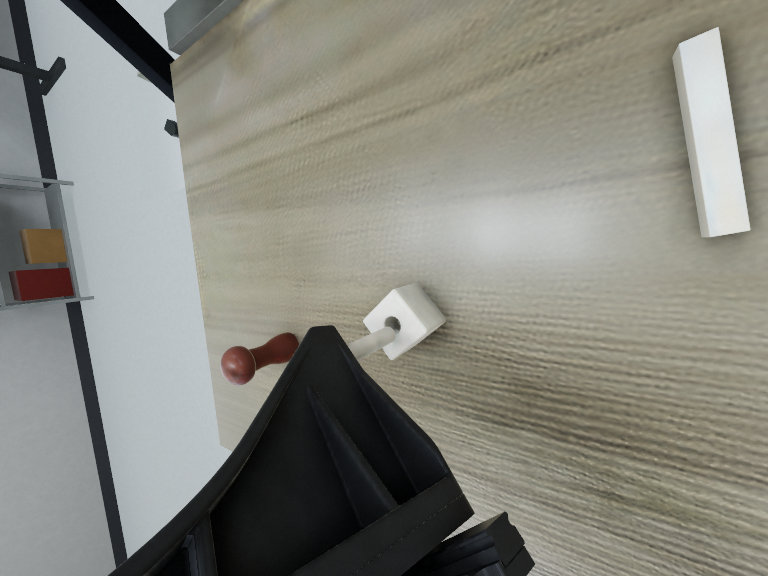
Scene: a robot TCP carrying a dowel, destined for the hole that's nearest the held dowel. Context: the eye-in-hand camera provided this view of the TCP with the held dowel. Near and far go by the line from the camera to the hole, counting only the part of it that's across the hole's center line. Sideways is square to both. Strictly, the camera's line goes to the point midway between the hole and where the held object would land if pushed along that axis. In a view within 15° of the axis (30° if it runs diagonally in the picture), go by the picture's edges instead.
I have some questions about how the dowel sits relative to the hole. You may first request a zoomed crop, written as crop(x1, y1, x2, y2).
crop(310, 290, 410, 390)
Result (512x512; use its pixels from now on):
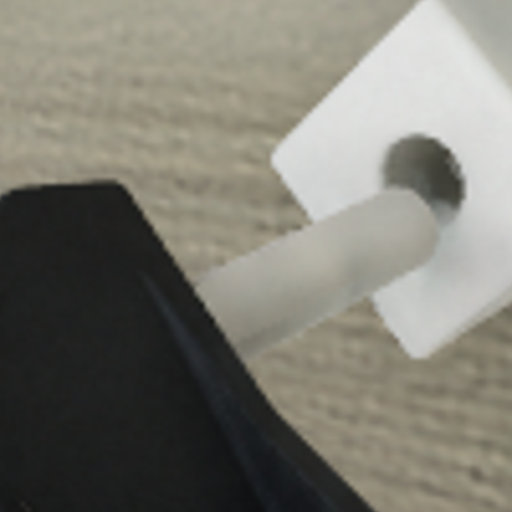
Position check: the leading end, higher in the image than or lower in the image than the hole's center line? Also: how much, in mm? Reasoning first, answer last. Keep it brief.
Leading end at [405, 226], hole at [420, 182]
Gap along the axis ≈ 2.6 mm
Pushed straight in, it lands at [418, 220]
Its miss has a component of 33.3 px toward the bottom of the picture
Scale that way ≈ 9.5 px/mm
Offset = 33.3 / 9.5 = 3.5 mm
So: Lower, 3.5 mm
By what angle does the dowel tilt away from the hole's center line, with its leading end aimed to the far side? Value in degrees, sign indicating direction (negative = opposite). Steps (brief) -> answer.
If it were straight, the dowel would be seen about 36° from end-on
It's seen about 42° from end-on
Its tail end leans 42 - 36 = 6° to the far side, so its leading end points to the near side
So: -6
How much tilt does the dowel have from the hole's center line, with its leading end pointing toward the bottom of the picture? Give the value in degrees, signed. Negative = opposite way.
0
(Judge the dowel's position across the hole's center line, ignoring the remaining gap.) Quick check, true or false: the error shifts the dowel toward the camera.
False
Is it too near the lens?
No
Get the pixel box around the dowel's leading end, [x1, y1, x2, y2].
[372, 185, 440, 267]
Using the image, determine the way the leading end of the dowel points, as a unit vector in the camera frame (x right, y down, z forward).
[0.61, -0.18, 0.77]
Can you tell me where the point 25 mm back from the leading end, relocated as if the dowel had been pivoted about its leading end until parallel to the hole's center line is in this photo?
[263, 297]
